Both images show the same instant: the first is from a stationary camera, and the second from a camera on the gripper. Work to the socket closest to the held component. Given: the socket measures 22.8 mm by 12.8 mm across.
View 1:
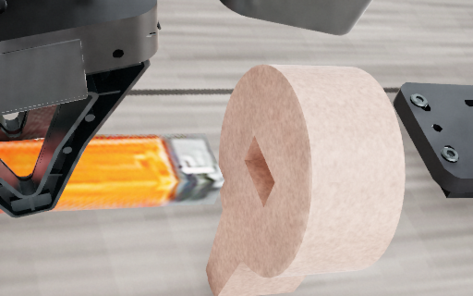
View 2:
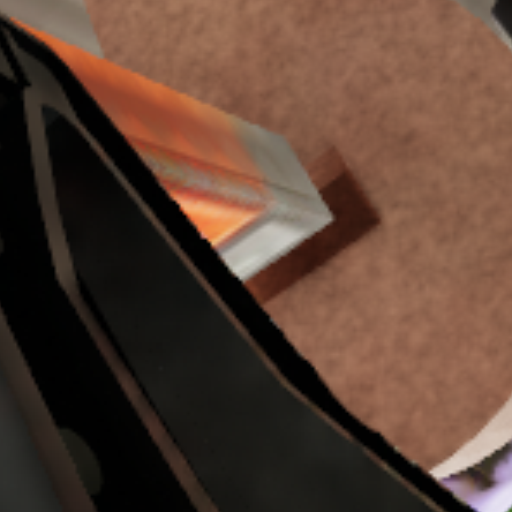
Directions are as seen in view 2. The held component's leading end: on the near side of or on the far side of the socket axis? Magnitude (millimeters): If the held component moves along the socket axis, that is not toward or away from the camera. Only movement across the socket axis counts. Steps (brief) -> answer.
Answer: View 2: leading end at (235, 230), socket at (289, 232)
View 1: leading end at (209, 168), socket at (259, 171)
Let g be the gap along the axis, d the offset away from view 2's camera, and s the offset downward in view 2
s ≈ 1.7 mm
In view 2 it looks 6.2 mm out along the axis: 0.39 g + 0.92 d - 0.01 s = 6.2
In view 1 it looks 16.9 mm out along the axis: 0.9 g + 0.06 d - 0.43 s = 16.9
Solving: g = 19.7 mm, d = -1.6 mm
=> 1.6 mm to the near side

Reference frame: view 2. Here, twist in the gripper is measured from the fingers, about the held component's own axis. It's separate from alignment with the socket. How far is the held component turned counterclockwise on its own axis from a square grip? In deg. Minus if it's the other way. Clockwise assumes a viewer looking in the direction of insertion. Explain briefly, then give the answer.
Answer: Across its leading end, its midline runs from (163, 279) to (309, 177)
Square in the fingers, that would run from (163, 279) to (309, 178)
So it's rolled about 1° counterclockwise
=> 1

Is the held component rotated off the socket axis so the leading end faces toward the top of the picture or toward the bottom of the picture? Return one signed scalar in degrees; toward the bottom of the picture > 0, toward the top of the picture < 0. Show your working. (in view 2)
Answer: Leading end at (235, 230)
10 mm back along its center line: (197, 221)
If it were straight, that would be at (198, 219)
The difference has a component of 2.2 px toward the bottom of the picture
At about 8.9 px/mm, that's 2.2 / 8.9 = 0.2 mm
Its back end leans asin(0.2 / 10) = 1° that way, so its leading end points toward the top of the picture
=> -1

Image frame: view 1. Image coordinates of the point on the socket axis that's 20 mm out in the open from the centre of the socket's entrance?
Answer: (206, 172)

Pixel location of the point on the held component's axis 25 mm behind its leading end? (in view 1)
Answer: (140, 170)

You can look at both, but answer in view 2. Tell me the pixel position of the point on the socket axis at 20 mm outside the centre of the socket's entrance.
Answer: (226, 213)

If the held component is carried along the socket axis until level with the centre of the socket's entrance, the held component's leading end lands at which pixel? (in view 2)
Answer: (295, 247)

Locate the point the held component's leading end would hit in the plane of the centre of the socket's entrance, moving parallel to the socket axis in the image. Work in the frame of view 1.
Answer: (261, 167)
